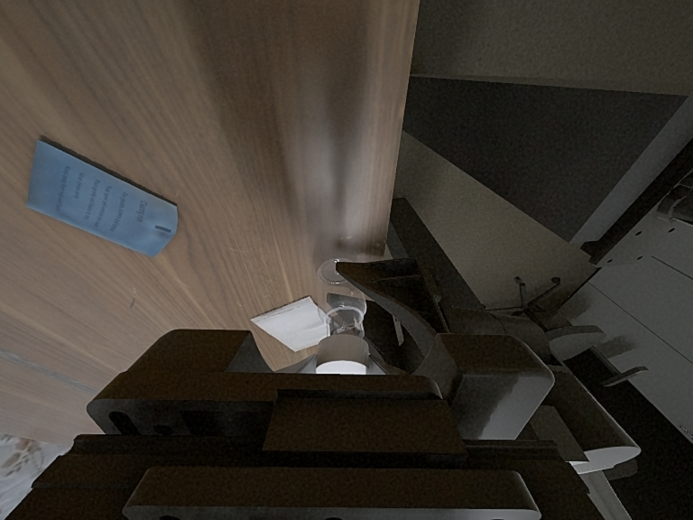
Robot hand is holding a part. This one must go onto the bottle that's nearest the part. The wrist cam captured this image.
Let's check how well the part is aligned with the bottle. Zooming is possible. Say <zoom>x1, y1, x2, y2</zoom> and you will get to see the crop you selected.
<zoom>290, 250, 420, 380</zoom>
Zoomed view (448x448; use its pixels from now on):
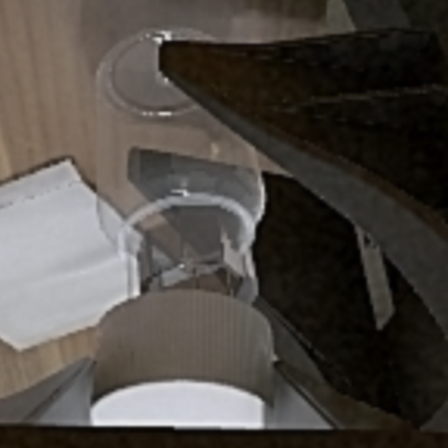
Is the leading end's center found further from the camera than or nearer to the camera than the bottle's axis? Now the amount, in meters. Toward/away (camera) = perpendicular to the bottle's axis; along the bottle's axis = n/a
nearer, 0.0174 m
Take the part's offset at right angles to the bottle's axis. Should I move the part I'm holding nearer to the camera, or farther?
I should move it farther.
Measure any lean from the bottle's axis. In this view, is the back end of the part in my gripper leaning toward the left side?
Yes
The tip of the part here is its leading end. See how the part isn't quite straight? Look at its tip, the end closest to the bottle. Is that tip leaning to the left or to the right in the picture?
Right
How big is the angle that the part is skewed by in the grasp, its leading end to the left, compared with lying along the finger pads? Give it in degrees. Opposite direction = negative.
0
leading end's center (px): (183, 334)
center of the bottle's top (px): (192, 288)
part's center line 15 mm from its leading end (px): (182, 408)
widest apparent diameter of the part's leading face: 175 px
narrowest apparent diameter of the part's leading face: 84 px
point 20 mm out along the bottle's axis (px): (201, 368)
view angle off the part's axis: 63 degrees
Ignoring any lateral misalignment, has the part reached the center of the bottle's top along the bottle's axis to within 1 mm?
no
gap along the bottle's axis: 0.0204 m
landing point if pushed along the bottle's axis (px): (175, 250)
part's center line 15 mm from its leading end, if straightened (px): (191, 407)
